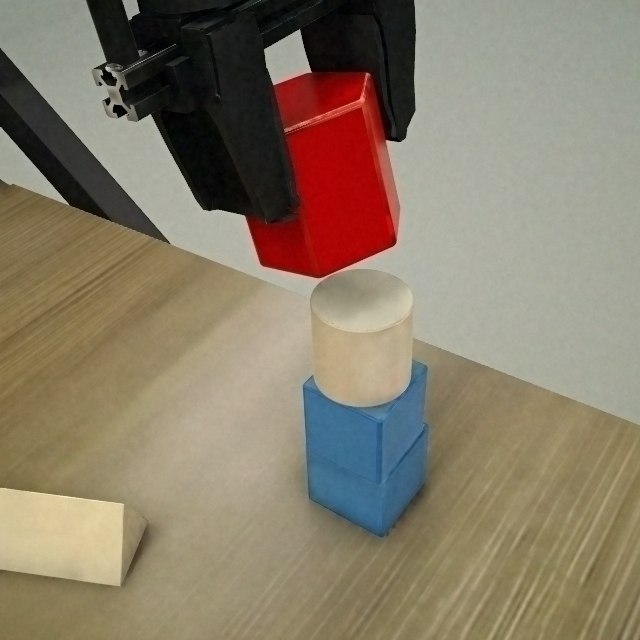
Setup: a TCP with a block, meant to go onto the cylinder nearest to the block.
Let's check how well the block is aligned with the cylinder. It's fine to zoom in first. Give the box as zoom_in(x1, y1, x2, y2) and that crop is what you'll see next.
zoom_in(140, 110, 490, 460)
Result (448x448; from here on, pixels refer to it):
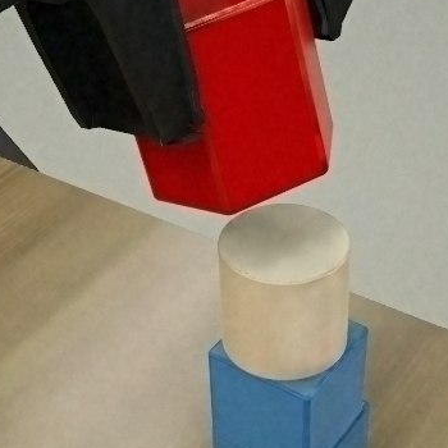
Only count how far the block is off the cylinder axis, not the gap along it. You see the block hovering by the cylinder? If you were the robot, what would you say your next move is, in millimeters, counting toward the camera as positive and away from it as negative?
+6.3 mm
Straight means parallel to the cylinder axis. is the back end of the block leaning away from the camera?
yes
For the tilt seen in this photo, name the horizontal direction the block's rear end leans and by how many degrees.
Left, 12°
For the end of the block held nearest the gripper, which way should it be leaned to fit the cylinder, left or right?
right
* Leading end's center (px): [245, 164]
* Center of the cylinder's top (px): [284, 240]
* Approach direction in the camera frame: [0.03, 0.78, 0.63]
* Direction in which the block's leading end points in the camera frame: [0.23, 0.82, 0.52]
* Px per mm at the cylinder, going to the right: 4.6
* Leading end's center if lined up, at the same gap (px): [284, 180]
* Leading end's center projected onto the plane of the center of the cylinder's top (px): [246, 223]
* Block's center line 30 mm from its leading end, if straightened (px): [242, 36]
